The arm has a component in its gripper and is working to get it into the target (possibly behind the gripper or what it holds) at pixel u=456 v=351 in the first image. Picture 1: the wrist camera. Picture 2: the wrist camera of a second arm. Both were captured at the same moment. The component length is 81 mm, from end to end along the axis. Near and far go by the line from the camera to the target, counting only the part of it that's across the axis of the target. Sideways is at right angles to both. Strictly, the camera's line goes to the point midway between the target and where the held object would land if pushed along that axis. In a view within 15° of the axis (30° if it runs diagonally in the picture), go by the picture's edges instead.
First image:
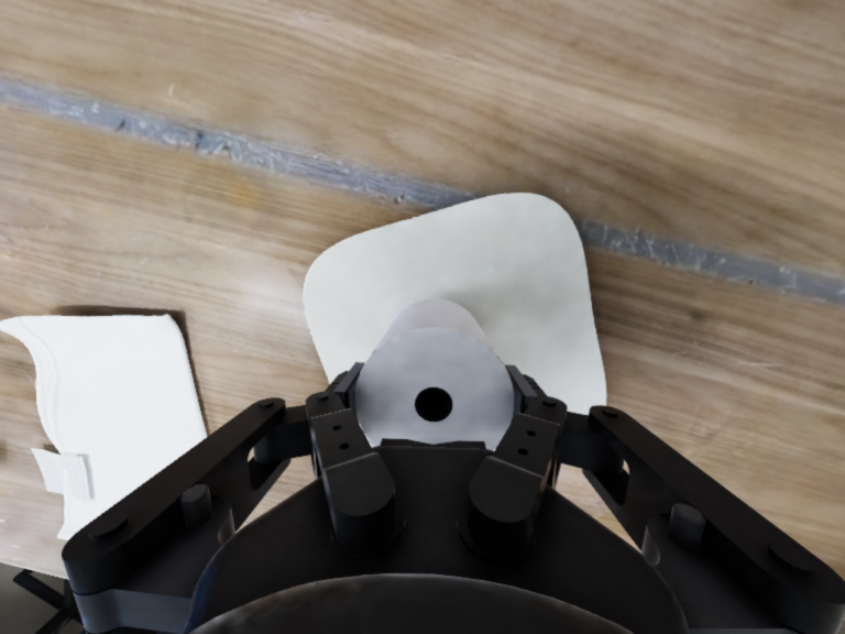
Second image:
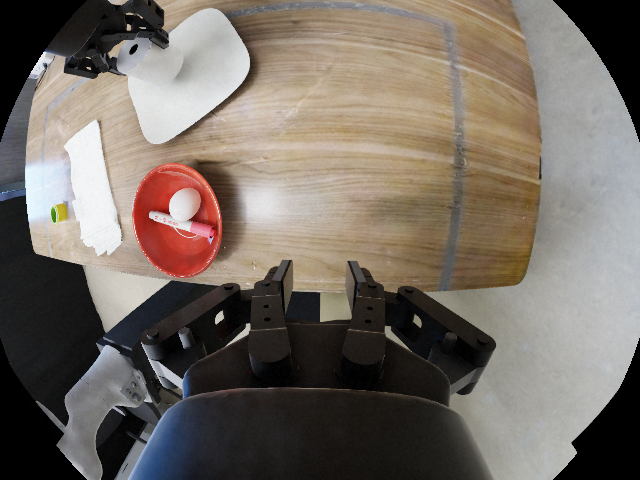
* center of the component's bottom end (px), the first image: x=434, y=346
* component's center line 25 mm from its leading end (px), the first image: x=434, y=359
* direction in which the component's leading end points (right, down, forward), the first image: [0.05, -0.21, 0.98]
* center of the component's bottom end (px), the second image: x=165, y=66
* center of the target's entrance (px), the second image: x=180, y=70
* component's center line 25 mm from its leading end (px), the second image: x=156, y=61
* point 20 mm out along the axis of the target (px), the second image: x=173, y=66
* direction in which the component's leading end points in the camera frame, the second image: [0.01, -0.29, 0.96]
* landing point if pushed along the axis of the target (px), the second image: x=171, y=70
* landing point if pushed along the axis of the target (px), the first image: x=434, y=340
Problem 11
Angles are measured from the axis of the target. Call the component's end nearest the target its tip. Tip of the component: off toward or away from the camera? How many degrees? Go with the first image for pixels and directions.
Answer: Toward, 1.5°
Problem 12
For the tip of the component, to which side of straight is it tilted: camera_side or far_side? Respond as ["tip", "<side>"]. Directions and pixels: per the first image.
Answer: ["tip", "camera_side"]
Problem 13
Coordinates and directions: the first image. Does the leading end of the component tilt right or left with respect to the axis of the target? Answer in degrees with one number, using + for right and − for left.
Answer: 0.7
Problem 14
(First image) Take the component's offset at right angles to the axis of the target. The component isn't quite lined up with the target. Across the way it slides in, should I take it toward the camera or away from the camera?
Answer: away
